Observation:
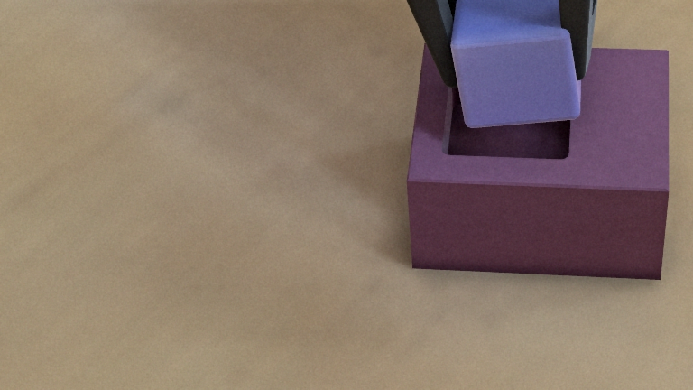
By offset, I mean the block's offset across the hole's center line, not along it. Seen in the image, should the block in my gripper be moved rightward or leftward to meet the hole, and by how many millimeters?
Leftward, 4.2 mm

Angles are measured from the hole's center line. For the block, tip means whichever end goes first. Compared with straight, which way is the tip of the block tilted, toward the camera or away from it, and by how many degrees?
Toward the camera, 10°

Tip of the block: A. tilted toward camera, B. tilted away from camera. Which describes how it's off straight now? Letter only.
A

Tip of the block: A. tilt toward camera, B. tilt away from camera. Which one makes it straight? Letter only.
B

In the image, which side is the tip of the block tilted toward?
Right

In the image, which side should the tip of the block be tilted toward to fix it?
Left

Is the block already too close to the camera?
Yes

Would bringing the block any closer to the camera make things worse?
Yes
